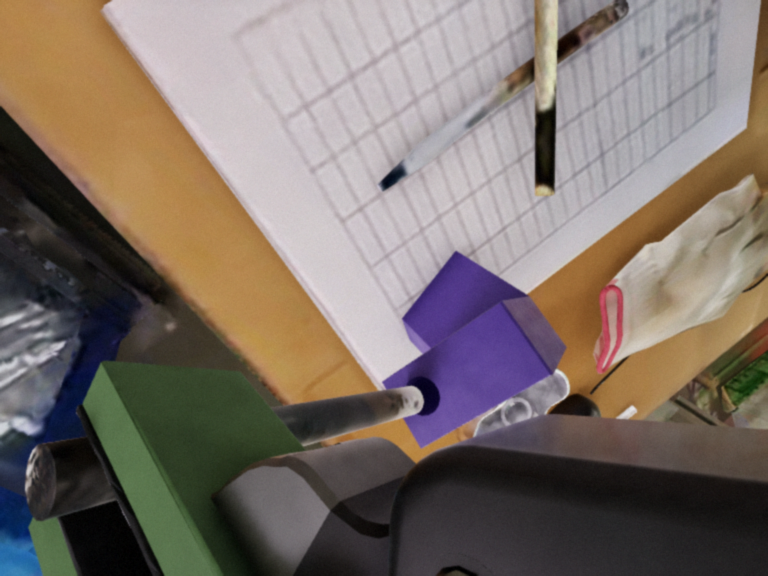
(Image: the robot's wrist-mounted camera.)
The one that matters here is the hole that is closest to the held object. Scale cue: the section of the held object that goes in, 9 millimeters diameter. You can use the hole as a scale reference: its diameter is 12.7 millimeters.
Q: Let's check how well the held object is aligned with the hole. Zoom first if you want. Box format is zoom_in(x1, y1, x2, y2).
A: zoom_in(360, 340, 490, 470)
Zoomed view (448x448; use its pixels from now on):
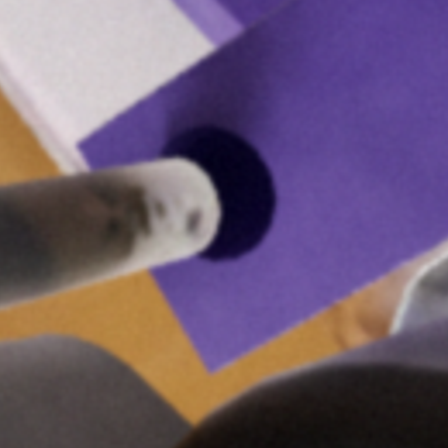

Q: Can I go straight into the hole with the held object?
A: Not yet. Swing the held object's rear end 4° right and 7° toward the bottom of the picture, pivoting on its leading end. Shift the held object 2 mm right. Then push it straight in.

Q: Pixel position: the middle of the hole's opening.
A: [211, 193]

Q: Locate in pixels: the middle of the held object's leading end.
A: [177, 206]

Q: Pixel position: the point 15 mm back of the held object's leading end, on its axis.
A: [97, 224]

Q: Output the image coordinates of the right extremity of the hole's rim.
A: [276, 201]

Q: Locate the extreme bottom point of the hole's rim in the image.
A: [211, 261]

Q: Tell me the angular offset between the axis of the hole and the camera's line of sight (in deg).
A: 26

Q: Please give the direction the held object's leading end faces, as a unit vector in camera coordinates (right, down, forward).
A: [0.51, 0.12, 0.85]

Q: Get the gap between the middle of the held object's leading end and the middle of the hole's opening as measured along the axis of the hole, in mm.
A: 3

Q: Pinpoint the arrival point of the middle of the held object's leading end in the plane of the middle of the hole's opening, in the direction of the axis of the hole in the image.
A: [189, 199]

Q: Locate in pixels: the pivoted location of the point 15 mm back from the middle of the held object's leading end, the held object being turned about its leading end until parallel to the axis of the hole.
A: [107, 249]

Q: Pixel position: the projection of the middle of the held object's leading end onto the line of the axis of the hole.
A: [200, 200]

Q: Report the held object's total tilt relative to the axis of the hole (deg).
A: 9
